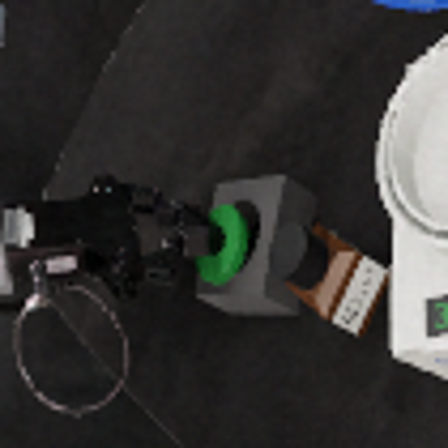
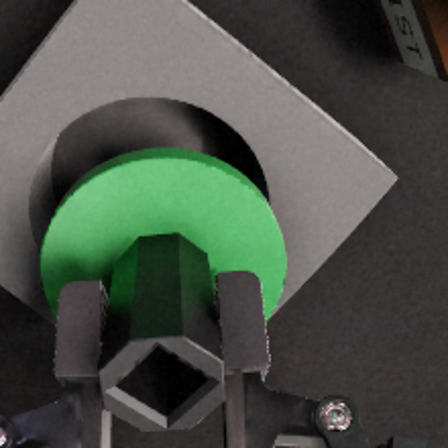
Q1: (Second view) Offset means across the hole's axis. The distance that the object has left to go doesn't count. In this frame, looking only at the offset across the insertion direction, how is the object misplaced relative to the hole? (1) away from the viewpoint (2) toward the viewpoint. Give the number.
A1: 1

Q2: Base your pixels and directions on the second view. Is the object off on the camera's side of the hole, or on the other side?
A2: the other side

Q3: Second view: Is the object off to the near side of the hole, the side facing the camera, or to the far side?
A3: far

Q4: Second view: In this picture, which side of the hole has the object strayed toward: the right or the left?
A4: It has strayed toward the right.
